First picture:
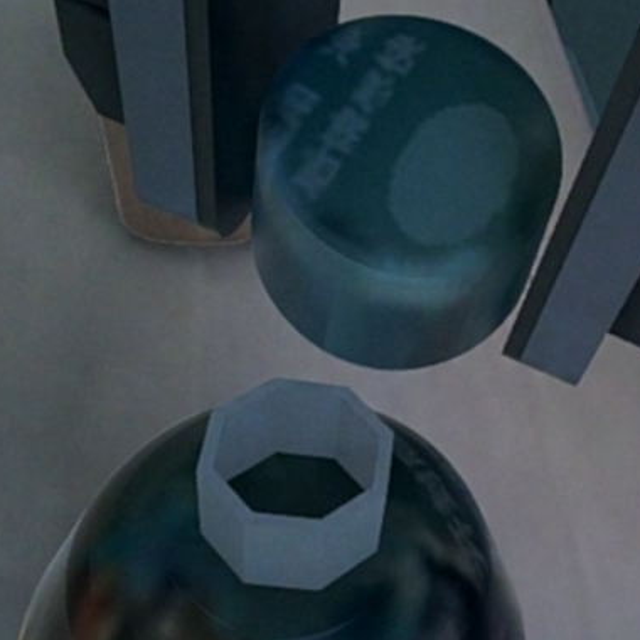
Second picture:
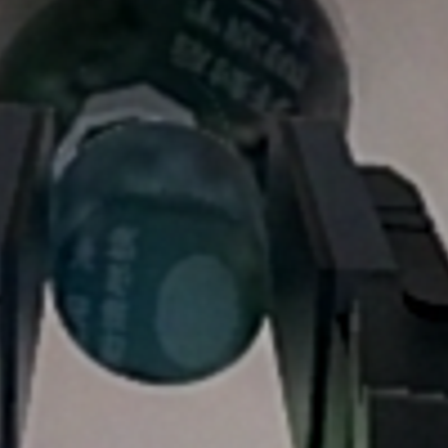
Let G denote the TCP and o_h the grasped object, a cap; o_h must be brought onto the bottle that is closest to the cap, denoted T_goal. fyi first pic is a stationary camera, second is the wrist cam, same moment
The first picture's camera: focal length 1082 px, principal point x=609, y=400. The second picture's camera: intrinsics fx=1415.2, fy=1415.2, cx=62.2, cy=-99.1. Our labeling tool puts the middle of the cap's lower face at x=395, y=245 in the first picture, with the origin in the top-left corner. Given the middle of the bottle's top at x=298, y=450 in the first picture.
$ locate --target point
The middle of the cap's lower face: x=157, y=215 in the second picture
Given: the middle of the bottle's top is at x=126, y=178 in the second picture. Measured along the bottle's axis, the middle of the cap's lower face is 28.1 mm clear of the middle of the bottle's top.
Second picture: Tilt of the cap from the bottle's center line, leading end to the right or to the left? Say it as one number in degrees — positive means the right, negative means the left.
-8
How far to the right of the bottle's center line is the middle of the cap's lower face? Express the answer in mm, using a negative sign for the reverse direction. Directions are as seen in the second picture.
4.7
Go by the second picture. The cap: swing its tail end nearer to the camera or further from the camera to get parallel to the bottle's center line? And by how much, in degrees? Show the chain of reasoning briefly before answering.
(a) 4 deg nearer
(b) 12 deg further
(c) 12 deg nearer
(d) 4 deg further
Leading end at x=157, y=215
10 mm back along its center line: x=159, y=266
If it were straight, that would be at x=150, y=245
The difference has a component of 19.3 px further from the camera
At about 9.25 px/mm, that's 19.3 / 9.25 = 2.1 mm
Its tail end leans asin(2.1 / 10) = 12° that way, so its leading end points nearer to the camera
So: c
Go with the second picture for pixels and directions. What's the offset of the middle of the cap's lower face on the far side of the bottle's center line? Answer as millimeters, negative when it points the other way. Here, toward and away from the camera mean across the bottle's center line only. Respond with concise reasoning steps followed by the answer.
The second picture: leading end at x=157, y=215, bottle at x=126, y=178
The first picture: leading end at x=395, y=245, bottle at x=298, y=450
Let g be the gap along the axis, d the offset away from the second picture's camera, and s the offset to the right in the second picture
s ≈ 4.7 mm
In the second picture it looks 2.7 mm out along the axis: 0.3 g + 0.95 d - 0.04 s = 2.7
In the first picture it looks 17.8 mm out along the axis: 0.58 g - 0.67 d - 0.47 s = 17.8
Solving: g = 27.9 mm, d = -5.8 mm
So: -5.8
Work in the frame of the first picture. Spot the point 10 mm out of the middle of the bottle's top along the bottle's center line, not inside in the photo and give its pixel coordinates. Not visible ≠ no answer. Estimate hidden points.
x=301, y=390
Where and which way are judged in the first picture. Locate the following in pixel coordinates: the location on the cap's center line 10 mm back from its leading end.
x=408, y=179
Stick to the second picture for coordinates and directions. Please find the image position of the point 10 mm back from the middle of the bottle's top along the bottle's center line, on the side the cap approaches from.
x=119, y=201
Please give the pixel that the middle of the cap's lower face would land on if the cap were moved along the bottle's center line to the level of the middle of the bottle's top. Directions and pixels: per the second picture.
x=172, y=148
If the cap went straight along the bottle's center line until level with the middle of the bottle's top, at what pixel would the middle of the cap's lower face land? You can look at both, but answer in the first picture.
x=369, y=438
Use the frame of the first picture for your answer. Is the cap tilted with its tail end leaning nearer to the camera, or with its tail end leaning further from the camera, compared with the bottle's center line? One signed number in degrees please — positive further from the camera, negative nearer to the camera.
-15
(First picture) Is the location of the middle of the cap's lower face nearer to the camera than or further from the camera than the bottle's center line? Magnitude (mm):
2.3 mm further
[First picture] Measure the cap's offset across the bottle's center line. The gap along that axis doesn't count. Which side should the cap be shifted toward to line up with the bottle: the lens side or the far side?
the lens side
